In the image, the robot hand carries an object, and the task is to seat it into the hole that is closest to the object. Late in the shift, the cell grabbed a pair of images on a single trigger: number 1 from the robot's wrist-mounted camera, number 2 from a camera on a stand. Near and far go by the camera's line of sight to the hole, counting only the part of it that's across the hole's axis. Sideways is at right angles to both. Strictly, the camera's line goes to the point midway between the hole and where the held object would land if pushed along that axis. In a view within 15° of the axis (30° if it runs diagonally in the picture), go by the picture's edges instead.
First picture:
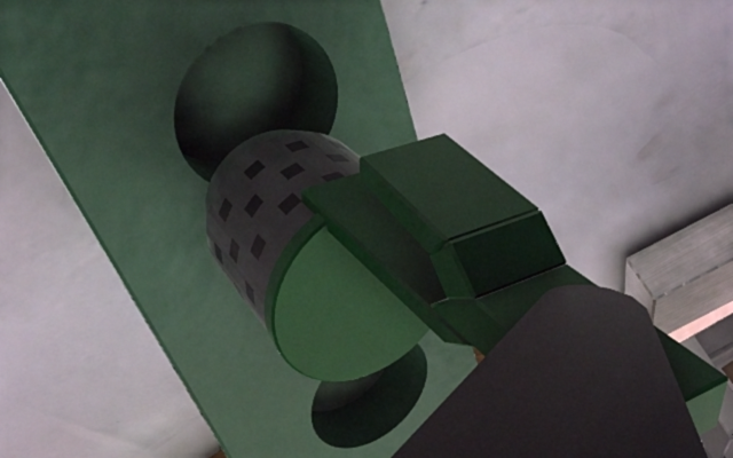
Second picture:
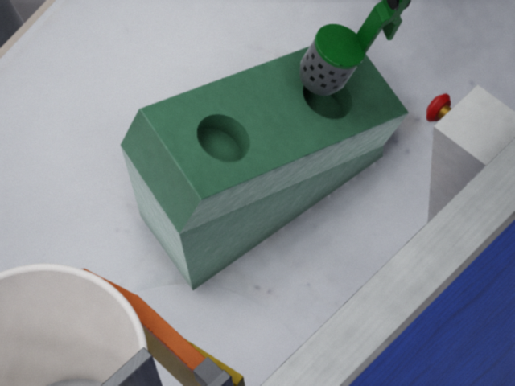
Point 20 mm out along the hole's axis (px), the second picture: x=343, y=73
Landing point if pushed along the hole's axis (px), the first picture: x=241, y=167
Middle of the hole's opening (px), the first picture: x=259, y=110
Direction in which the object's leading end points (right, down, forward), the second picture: [-0.34, 0.52, 0.78]
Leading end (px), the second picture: x=318, y=79
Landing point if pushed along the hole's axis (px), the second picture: x=310, y=91
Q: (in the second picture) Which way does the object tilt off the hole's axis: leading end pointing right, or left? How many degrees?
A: Right, 1°
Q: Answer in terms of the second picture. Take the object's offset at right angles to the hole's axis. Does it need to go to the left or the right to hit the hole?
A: right
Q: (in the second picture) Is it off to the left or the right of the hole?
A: left
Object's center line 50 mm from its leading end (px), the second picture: x=360, y=15
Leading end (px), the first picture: x=272, y=196
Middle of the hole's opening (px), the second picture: x=327, y=96
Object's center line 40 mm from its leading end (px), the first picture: x=429, y=352
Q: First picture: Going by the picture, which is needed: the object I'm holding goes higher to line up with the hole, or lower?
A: higher
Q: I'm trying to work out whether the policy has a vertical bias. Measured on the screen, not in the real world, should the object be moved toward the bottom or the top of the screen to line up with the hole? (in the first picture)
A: Top
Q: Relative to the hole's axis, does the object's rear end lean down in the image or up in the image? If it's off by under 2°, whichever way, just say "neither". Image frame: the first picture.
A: neither
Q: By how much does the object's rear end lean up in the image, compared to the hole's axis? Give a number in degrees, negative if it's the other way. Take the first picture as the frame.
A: -1
